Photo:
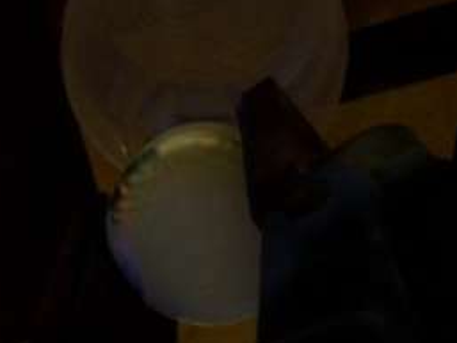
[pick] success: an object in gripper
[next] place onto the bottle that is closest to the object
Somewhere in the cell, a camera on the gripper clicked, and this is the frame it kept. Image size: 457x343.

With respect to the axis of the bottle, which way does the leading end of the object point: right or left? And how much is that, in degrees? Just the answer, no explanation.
Right, 8.3°
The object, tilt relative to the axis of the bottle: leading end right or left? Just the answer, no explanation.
Right
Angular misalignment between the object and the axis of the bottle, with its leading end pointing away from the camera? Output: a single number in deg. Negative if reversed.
18.0
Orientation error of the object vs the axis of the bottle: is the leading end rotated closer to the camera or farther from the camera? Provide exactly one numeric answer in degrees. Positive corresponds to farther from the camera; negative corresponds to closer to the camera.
18.0
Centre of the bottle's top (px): (200, 160)
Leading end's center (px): (210, 212)
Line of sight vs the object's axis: 19.3°
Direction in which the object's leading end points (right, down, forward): [0.26, -0.15, 0.95]
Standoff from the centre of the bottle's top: 15.2 mm
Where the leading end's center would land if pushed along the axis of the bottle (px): (209, 161)
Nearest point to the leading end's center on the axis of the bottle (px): (199, 211)
